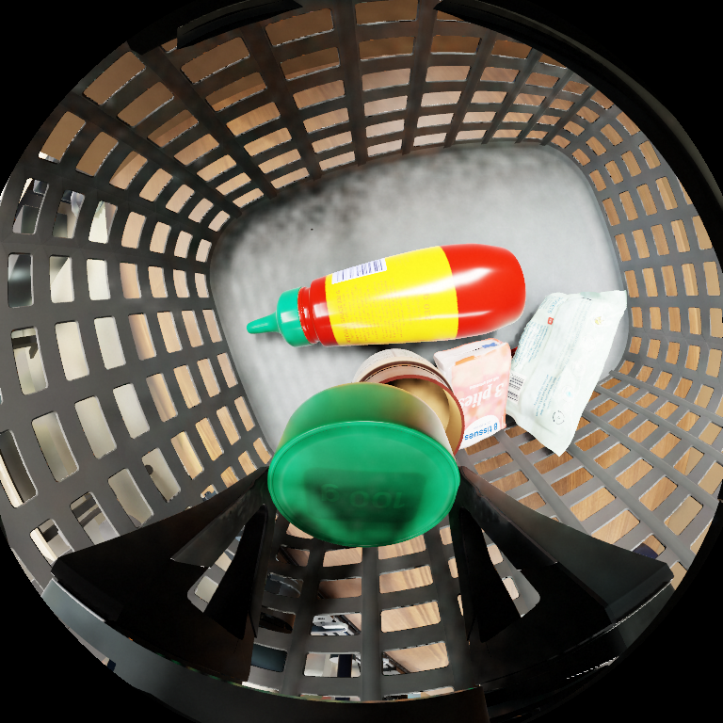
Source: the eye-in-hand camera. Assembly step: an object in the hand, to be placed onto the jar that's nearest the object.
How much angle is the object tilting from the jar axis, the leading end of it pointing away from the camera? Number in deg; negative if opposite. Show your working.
Leading end at [364, 456]
20 mm back along its center line: [363, 492]
If it were straight, that would be at [362, 483]
The difference has a component of 9.4 px further from the camera
At about 2.29 px/mm, that's 9.4 / 2.29 = 4.1 mm
Its back end leans asin(4.1 / 20) = 12° that way, so its leading end points nearer to the camera
Final answer: -12
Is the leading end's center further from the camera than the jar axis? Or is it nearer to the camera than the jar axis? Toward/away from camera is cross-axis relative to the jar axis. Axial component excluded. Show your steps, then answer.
Leading end at [364, 456], jar at [407, 433]
Gap along the axis ≈ 23.8 mm
Pushed straight on, it lands at [365, 432]
Its miss has a component of 6.0 px nearer to the camera
Scale that way ≈ 1.85 px/mm
Offset = 6.0 / 1.85 = 3.2 mm
Final answer: nearer
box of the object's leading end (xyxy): [283, 381, 445, 507]
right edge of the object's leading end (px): [446, 445]
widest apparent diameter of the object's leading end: 163 px
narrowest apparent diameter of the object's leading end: 125 px
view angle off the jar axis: 25°
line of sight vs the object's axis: 41°
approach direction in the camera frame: [0.03, -0.16, 0.99]
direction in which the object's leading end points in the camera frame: [0.02, -0.36, 0.93]
